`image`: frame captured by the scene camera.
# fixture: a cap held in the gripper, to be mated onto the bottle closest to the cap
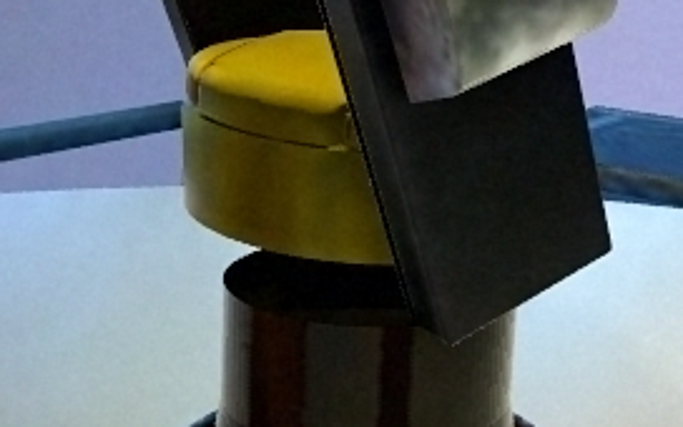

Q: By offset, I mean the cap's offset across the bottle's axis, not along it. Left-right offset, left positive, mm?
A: 1.2 mm
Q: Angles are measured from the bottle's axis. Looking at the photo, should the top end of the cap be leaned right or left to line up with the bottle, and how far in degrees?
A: Left, 2°
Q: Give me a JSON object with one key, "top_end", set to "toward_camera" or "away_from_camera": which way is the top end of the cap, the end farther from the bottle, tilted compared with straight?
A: {"top_end": "toward_camera"}
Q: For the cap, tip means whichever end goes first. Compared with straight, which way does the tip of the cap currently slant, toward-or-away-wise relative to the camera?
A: Away from the camera
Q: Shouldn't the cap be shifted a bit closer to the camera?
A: Yes
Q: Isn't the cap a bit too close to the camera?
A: No
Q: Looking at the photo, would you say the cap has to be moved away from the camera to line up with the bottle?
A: No
